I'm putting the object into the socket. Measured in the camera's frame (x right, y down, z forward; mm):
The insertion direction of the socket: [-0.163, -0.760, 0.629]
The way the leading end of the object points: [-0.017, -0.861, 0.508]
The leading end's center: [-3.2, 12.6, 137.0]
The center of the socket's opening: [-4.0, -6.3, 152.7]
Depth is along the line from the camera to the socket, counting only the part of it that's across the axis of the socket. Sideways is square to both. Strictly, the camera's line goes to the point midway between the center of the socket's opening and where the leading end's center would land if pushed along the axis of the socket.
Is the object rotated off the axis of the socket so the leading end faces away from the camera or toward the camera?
toward
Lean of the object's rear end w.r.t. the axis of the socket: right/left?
left
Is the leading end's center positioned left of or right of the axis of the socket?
left
